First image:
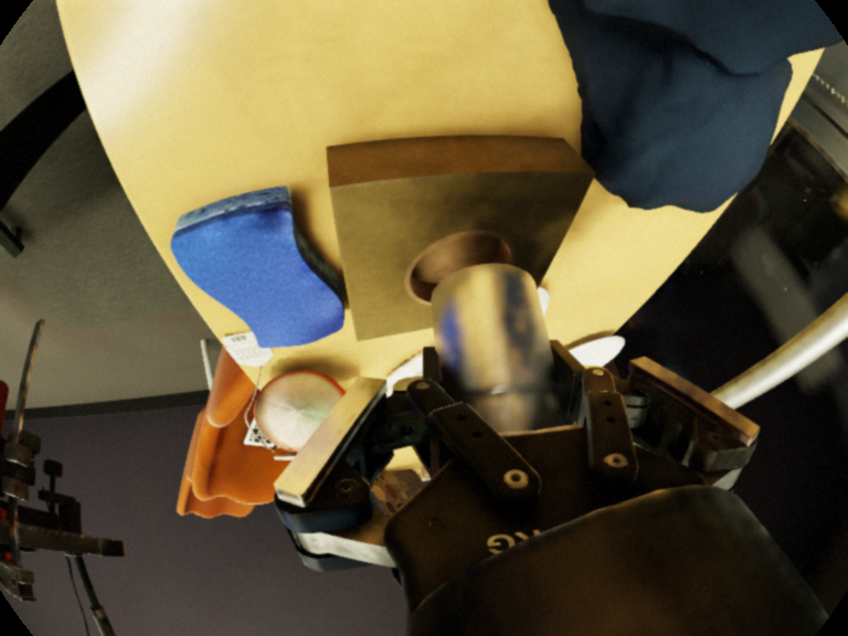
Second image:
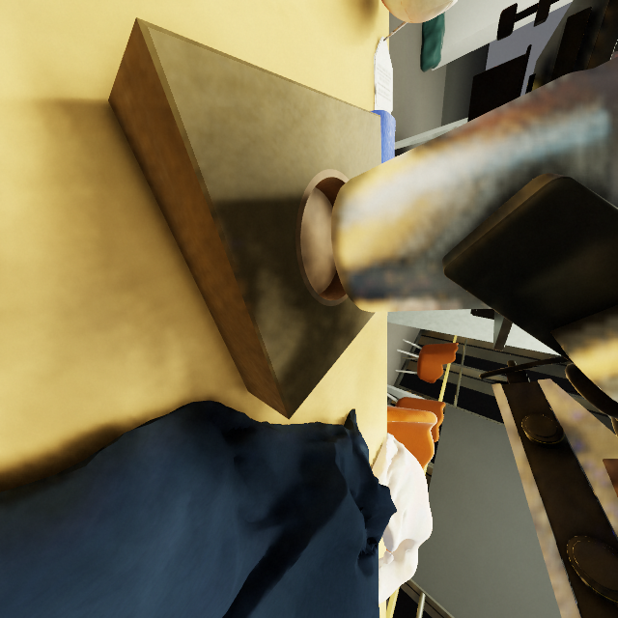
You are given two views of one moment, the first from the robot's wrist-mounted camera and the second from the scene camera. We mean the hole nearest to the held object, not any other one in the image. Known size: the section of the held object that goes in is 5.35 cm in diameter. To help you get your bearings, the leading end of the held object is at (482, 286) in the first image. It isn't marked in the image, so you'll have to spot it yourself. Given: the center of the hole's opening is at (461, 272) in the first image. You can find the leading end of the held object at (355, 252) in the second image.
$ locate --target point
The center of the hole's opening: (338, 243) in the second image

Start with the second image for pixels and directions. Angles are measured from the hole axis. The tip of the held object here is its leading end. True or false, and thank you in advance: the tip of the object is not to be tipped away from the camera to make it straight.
False
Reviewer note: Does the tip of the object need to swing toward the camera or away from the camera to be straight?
The tip needs to swing 6.0° away from the camera.
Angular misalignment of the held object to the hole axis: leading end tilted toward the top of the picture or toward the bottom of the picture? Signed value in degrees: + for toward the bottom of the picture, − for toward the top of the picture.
11.1
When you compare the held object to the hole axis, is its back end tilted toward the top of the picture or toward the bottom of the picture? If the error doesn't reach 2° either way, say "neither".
up
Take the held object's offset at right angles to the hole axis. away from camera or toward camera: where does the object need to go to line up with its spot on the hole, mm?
away from camera, 6 mm
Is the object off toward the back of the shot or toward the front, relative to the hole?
Toward the front
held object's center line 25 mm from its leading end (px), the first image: (489, 332)
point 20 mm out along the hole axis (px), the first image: (473, 303)
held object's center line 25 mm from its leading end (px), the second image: (420, 236)
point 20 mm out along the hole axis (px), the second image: (378, 241)
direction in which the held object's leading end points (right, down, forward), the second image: [-0.82, 0.06, 0.58]
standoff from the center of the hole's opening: 12 mm
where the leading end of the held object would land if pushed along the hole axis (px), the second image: (331, 252)
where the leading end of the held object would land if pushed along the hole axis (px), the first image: (474, 267)
